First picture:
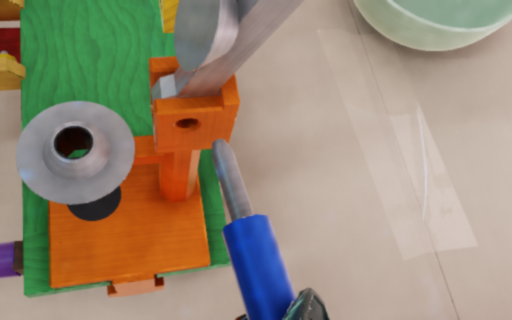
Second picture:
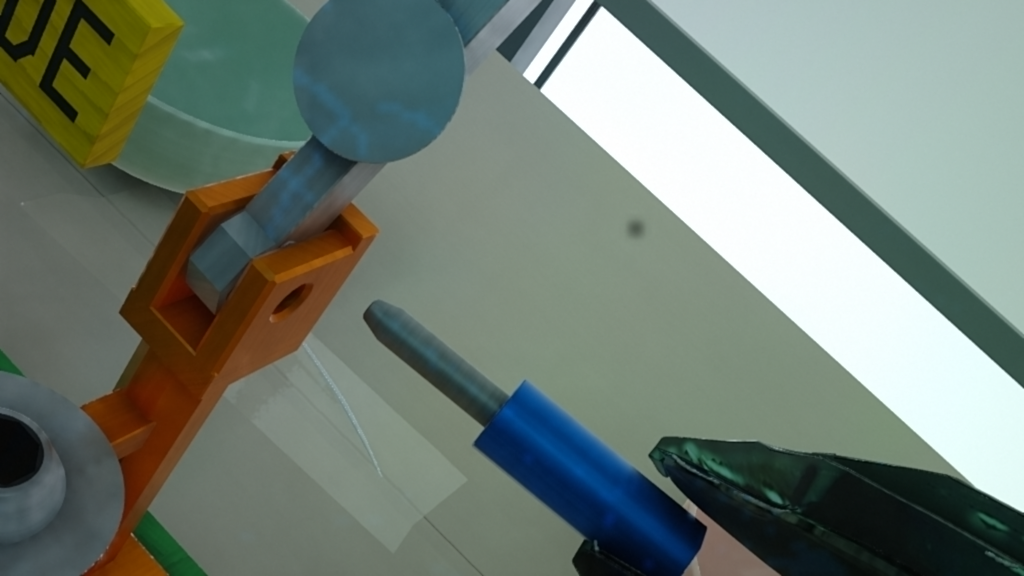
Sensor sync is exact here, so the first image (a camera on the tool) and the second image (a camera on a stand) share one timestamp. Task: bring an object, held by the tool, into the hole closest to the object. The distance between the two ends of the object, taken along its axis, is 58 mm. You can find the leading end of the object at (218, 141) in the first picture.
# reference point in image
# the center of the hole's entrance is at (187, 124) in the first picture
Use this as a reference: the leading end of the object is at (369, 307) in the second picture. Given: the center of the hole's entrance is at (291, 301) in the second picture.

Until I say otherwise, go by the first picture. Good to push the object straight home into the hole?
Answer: Not yet. Swing the object's tail end 7° left, pivoting on its leading end. Shift the object 7.8 mm left and 2.7 mm away from the camera. Then slide it straight in.
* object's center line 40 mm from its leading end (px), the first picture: (263, 282)
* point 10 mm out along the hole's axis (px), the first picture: (191, 157)
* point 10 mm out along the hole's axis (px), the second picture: (338, 350)
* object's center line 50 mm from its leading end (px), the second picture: (634, 524)
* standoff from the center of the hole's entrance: 7.7 mm
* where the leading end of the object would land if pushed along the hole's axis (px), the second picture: (334, 271)
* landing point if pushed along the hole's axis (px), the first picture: (214, 116)
